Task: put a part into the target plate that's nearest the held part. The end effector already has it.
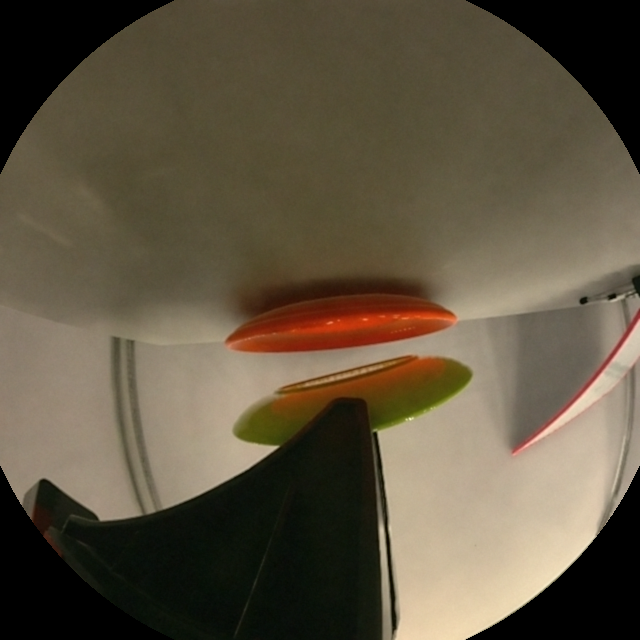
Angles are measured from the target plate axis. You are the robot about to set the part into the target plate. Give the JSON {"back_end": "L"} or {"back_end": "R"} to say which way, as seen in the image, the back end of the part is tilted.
{"back_end": "R"}

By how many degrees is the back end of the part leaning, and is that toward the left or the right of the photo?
8°, toward the right.

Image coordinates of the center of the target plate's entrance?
(342, 341)

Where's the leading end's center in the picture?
(345, 372)

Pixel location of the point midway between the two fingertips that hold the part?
(329, 407)

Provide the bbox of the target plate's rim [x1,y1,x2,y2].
[230, 319, 452, 352]

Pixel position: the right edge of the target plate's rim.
(443, 329)

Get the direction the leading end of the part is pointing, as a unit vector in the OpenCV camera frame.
[-0.23, -0.96, 0.19]

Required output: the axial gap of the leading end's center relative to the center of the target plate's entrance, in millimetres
20.3

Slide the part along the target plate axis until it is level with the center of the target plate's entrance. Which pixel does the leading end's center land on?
(342, 340)

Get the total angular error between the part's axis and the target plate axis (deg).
8
